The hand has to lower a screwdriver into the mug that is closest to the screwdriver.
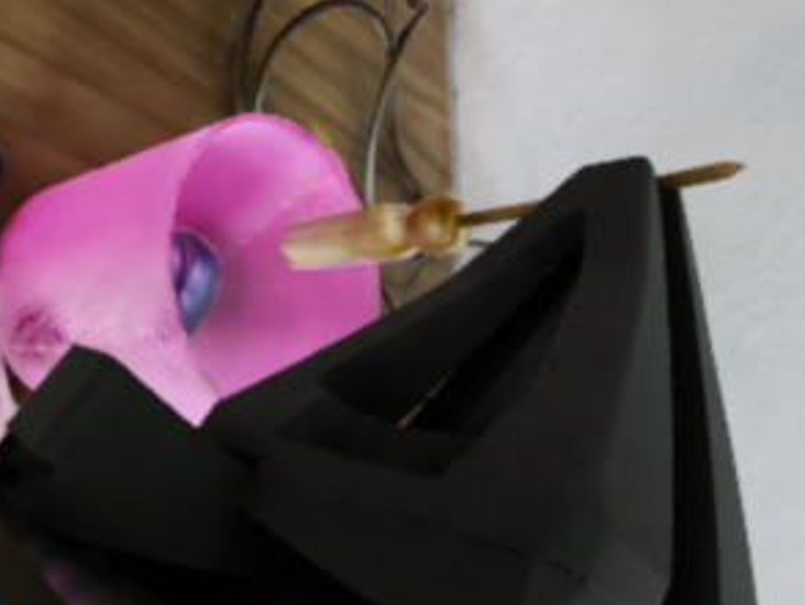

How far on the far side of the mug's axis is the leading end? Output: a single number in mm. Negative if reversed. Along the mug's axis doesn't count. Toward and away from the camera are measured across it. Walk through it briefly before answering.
Leading end at [294, 246], mug at [288, 269]
Gap along the axis ≈ 3.1 mm
Pushed straight in, it lands at [285, 248]
Its miss has a component of 0.7 px to the far side
Scale that way ≈ 2.47 px/mm
Offset = 0.7 / 2.47 = 0.3 mm
Answer: 0.3

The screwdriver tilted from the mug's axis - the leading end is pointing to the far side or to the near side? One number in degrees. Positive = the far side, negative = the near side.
15

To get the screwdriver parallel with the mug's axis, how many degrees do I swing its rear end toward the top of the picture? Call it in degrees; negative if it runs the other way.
2

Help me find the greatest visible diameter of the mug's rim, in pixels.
308

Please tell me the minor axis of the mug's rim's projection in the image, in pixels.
200

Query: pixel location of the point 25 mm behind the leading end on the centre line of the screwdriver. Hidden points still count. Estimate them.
[358, 237]

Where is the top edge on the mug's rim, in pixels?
[263, 118]

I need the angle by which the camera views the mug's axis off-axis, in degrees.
51

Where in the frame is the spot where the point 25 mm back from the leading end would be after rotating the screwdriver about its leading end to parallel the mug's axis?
[375, 231]
